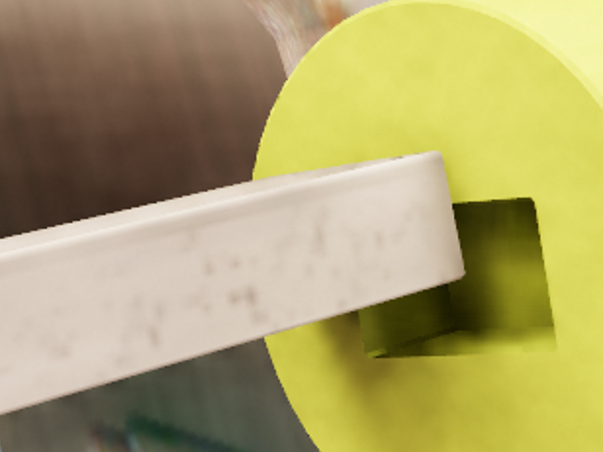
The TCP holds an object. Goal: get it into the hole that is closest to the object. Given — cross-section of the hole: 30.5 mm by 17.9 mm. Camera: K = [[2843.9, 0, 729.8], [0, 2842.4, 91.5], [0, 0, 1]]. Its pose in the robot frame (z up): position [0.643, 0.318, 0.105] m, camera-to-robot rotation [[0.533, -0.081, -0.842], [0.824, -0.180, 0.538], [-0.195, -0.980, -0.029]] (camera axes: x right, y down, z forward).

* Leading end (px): [367, 225]
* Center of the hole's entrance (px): [447, 279]
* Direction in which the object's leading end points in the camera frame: [0.58, -0.14, 0.81]
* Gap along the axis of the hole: 0.3 mm
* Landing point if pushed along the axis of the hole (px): [369, 225]

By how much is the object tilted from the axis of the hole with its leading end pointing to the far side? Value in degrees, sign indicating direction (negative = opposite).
1

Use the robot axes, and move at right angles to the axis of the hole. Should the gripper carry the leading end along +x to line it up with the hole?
Yes

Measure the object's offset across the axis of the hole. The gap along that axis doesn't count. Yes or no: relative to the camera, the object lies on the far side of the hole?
Yes

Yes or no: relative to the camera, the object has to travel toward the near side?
Yes

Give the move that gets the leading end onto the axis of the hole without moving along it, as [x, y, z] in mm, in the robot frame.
[10.0, 3.7, -7.7]

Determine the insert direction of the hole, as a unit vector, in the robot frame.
[-0.34, 0.94, 0.00]

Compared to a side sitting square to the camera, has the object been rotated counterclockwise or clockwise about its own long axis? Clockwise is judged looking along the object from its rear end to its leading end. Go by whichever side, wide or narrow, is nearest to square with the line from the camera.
Clockwise

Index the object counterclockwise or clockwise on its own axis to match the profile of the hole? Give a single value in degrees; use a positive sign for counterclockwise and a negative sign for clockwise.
-3

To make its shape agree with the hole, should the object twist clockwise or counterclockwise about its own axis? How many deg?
3° clockwise
